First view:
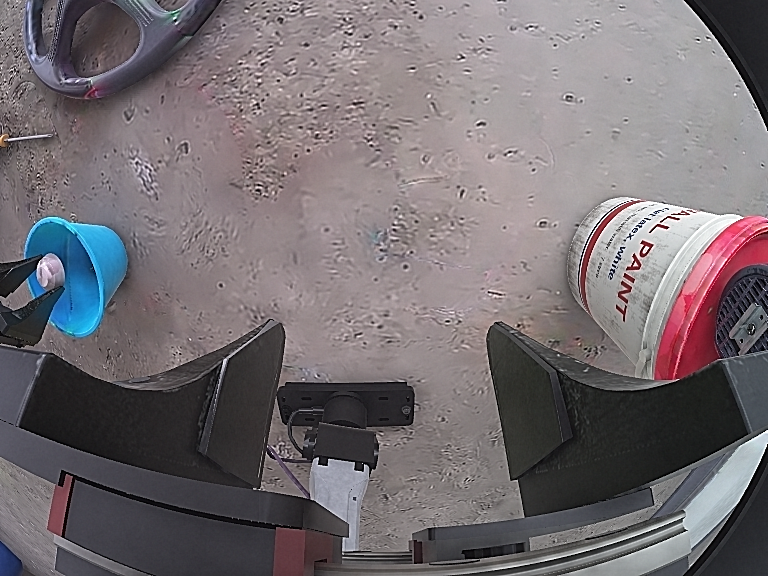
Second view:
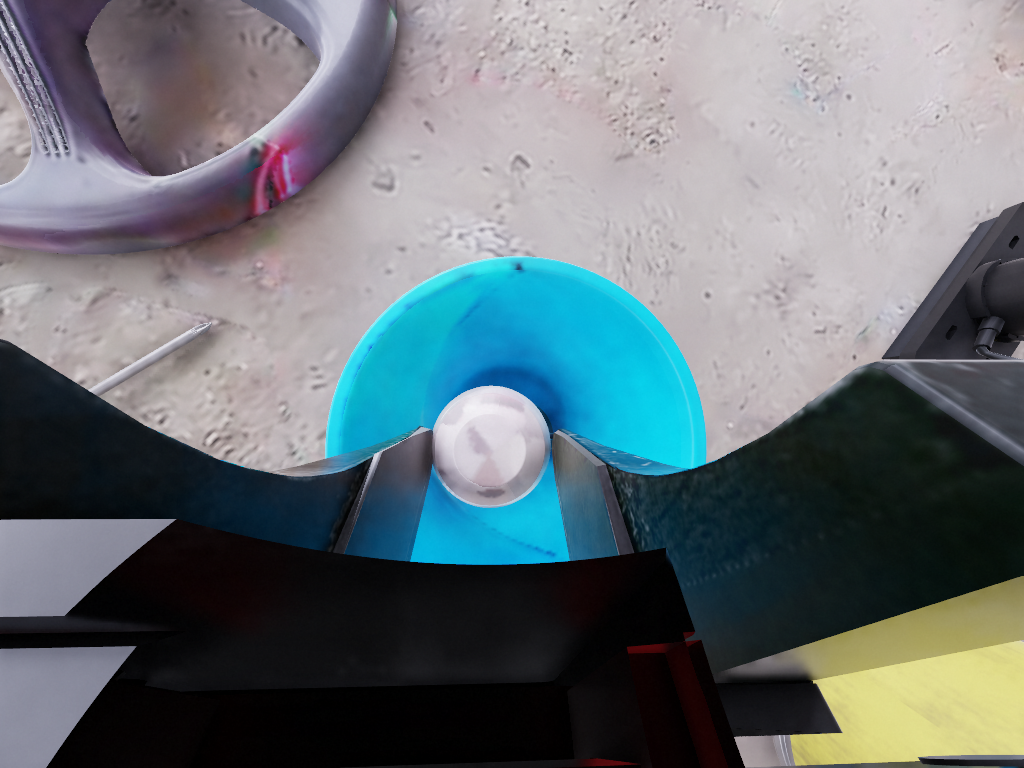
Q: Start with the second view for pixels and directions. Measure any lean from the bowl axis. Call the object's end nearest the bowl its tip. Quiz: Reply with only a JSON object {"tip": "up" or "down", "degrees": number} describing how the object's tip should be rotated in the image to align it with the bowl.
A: {"tip": "up", "degrees": 2}
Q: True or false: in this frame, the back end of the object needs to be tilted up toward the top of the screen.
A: False
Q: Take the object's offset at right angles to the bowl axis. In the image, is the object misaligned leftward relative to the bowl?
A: Yes
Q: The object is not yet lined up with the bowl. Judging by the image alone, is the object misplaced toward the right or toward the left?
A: Toward the left
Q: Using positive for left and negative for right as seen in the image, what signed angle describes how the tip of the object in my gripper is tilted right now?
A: -4°
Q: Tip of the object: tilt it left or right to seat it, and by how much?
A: Left by 4°
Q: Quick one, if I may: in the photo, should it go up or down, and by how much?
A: Up, 1.2 mm
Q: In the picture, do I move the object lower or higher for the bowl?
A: Move it higher in the picture.
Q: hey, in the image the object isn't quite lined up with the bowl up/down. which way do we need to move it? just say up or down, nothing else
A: up
